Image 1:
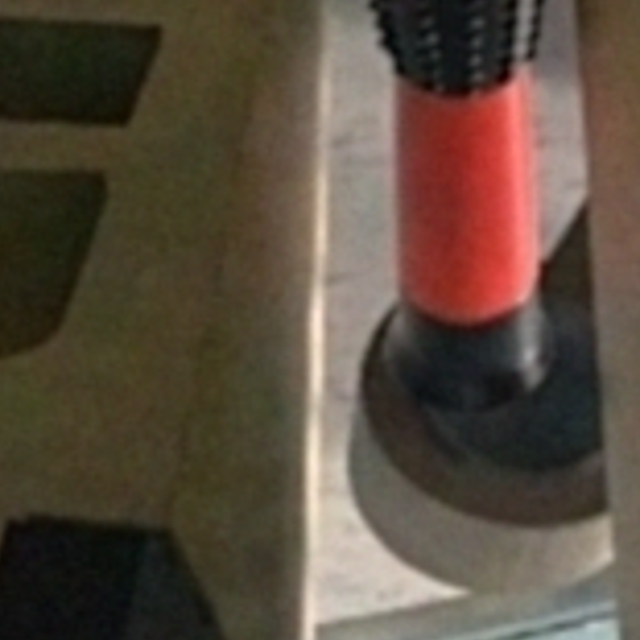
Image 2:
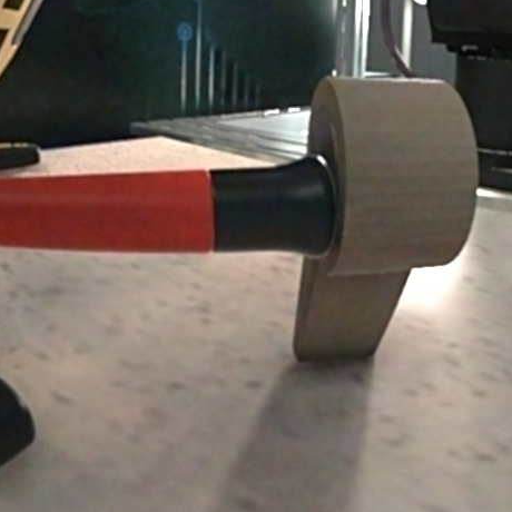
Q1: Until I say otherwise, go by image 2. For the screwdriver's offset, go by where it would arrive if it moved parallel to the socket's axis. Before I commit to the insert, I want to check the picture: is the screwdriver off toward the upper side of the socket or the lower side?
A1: It's off toward the lower side in the picture.
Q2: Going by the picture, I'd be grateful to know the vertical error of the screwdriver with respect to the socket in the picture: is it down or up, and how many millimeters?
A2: Down, 4.7 mm
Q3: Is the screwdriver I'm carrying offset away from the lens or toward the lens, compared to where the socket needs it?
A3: It's offset toward the lens.
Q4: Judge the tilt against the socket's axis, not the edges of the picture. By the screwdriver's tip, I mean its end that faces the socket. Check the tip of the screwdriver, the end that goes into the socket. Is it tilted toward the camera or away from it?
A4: Away from it
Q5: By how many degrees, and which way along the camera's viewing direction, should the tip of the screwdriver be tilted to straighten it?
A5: 6.8° toward the camera
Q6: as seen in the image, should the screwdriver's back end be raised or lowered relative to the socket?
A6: it should be raised.
